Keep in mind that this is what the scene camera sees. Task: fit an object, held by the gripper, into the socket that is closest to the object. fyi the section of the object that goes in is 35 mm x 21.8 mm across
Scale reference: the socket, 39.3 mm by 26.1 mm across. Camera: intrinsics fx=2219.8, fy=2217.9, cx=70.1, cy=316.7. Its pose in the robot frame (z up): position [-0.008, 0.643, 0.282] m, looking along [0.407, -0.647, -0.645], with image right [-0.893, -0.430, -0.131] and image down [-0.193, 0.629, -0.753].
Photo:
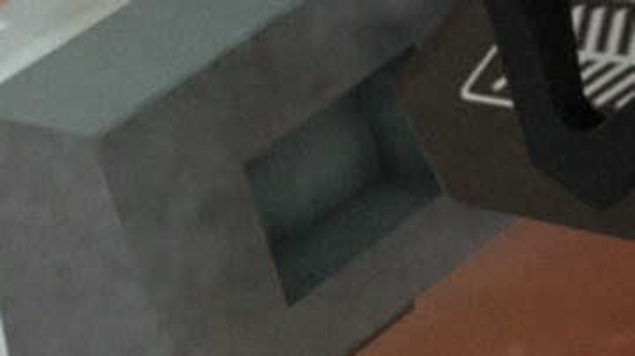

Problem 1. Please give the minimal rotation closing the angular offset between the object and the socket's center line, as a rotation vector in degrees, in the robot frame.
[0, 0, -1]
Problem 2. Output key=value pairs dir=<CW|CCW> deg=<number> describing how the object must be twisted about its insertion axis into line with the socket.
dir=CW deg=14
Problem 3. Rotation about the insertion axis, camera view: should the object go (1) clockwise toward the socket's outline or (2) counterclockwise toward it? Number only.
1
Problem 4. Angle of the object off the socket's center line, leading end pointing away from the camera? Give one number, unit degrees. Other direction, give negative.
-1
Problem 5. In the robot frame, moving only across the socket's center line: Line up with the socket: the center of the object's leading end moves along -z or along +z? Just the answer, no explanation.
-z
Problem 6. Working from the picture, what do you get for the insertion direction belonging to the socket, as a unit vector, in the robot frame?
[0.89, -0.36, -0.28]
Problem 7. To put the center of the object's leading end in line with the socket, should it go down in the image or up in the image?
down
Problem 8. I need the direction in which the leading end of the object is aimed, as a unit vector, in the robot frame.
[0.90, -0.34, -0.27]
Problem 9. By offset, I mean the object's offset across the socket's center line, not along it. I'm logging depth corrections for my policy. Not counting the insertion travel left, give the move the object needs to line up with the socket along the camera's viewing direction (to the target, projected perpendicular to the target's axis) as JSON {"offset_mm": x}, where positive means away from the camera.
{"offset_mm": -20}
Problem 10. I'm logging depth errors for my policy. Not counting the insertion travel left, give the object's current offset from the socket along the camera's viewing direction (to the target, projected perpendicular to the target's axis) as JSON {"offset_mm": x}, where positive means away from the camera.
{"offset_mm": 20}
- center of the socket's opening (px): [351, 174]
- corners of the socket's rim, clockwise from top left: [241, 163], [414, 43], [452, 185], [288, 308]
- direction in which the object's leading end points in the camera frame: [-0.62, -0.18, 0.76]
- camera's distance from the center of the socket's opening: 35.2 cm
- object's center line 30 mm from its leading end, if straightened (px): [613, 96]
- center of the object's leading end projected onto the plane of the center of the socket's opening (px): [457, 74]
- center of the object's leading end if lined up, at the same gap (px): [360, 176]
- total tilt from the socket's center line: 1°
